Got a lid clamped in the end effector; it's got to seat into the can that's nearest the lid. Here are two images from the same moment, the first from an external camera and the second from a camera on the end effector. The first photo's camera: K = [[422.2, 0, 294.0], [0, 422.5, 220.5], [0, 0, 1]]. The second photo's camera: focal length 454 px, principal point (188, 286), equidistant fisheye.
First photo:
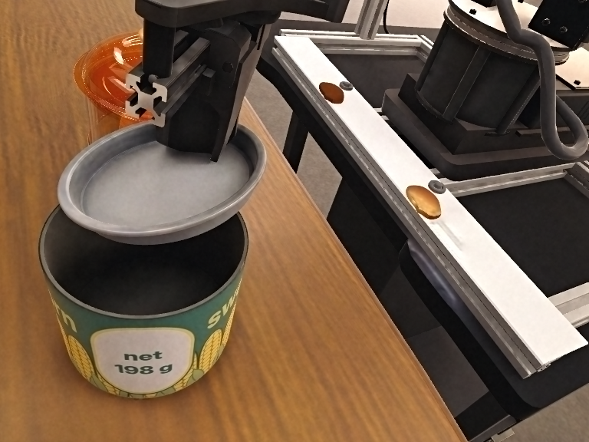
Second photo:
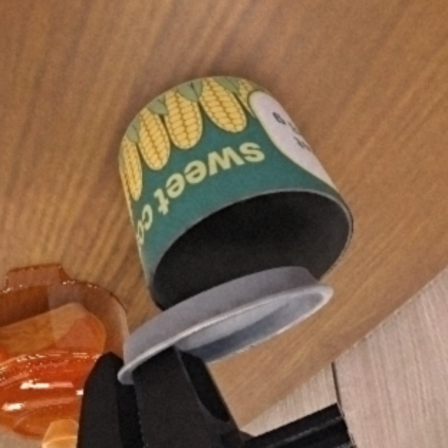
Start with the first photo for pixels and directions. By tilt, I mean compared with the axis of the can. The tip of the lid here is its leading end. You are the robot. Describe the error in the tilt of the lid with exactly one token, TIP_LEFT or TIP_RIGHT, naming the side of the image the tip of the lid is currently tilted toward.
TIP_RIGHT

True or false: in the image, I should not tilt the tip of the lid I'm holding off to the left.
False

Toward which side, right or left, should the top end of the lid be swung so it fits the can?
right

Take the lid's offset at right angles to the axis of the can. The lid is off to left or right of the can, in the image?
Right

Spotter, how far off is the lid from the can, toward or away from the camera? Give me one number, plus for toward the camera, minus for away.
-14 mm

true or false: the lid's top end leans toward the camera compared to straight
false

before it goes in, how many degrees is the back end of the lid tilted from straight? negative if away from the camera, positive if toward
-6°
